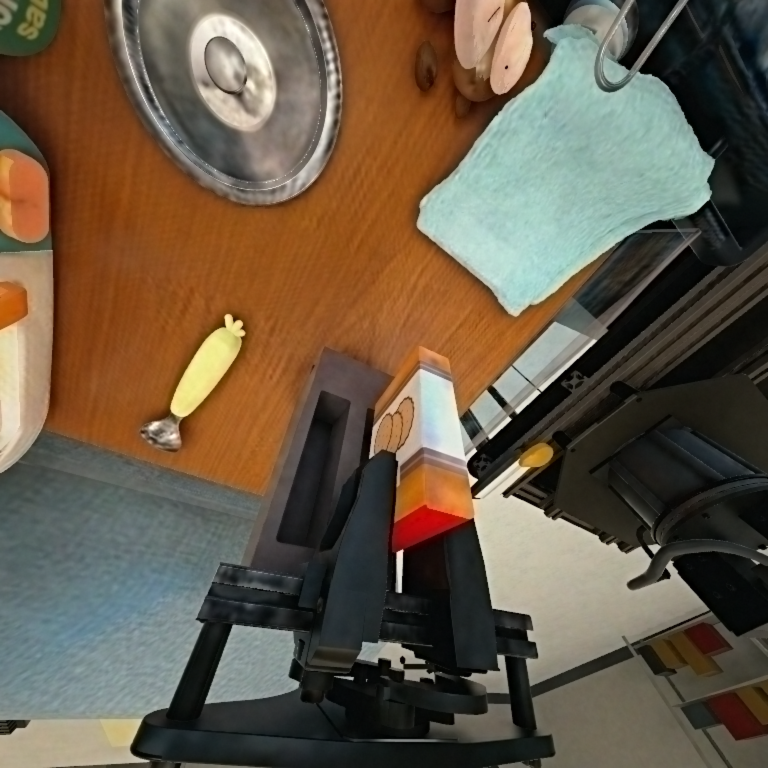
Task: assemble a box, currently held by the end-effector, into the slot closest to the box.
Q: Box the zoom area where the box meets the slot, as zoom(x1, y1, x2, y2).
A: zoom(280, 300, 550, 570)
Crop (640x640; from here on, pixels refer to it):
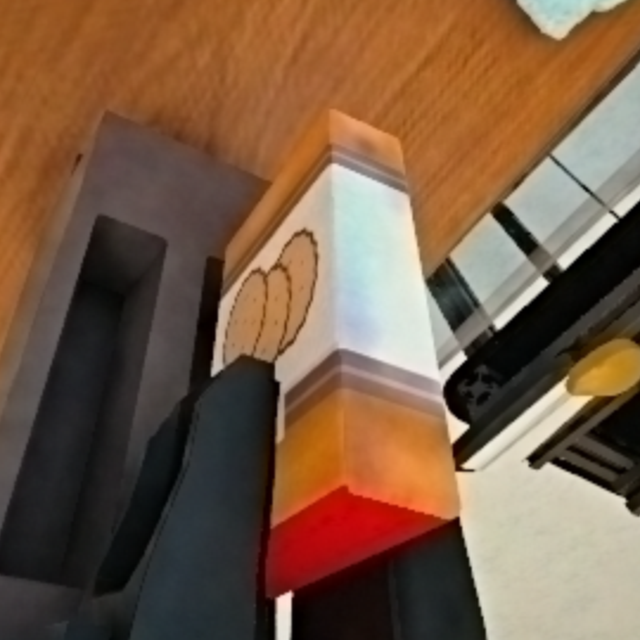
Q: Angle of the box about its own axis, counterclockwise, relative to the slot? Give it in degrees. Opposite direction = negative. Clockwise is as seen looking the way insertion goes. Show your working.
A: Across its leading end, its midline runs from (208, 379) to (283, 402)
Matched to the slot, that would run from (208, 380) to (283, 401)
So it's rolled about 1° clockwise
Answer: -1
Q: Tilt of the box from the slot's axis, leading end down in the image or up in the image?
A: Down
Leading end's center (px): (246, 391)
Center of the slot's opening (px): (225, 406)
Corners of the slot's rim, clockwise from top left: (206, 254), (270, 278), (252, 619), (158, 603)
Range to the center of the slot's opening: 13.8 cm
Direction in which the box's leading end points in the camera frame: [-0.43, 0.62, 0.65]
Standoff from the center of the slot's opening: 6.6 mm
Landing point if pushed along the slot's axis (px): (231, 402)
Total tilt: 5°
